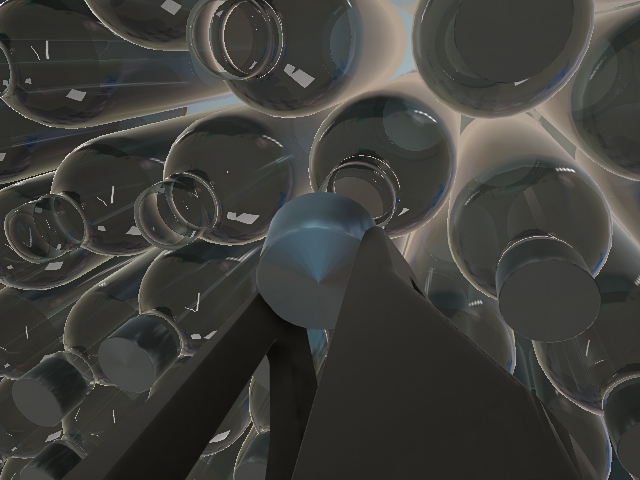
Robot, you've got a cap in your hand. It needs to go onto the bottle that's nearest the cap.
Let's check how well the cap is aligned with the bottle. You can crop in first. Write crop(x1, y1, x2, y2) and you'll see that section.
crop(240, 60, 470, 290)
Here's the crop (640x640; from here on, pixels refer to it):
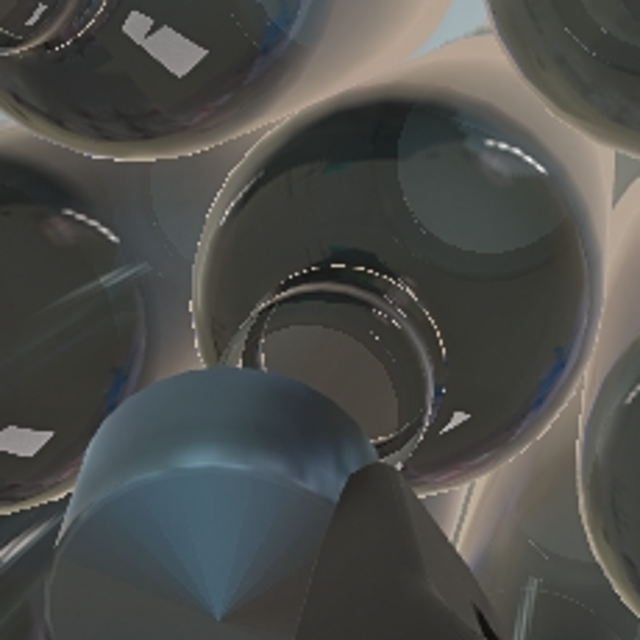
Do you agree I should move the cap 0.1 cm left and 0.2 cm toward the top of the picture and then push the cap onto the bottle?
No. That move goes the wrong way. Swing the cap's back end 12° left and 9° toward the top of the picture, pivoting on its leading end. Shift the cap 0.1 cm left and 0.2 cm toward the bottom of the picture. Then guide it straight on.
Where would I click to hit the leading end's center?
[232, 508]
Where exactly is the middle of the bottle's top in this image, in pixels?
[311, 410]
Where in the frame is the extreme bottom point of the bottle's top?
[308, 510]
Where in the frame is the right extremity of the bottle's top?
[418, 420]
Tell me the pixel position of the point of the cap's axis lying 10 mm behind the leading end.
[224, 571]
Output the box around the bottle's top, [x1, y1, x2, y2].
[209, 305, 418, 510]
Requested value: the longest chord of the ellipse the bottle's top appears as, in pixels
214
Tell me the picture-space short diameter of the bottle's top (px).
198
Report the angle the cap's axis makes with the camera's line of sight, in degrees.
32
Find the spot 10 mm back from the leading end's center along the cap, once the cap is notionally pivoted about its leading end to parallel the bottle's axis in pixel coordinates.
[200, 552]
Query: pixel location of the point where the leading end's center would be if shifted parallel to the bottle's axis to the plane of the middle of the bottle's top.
[317, 392]
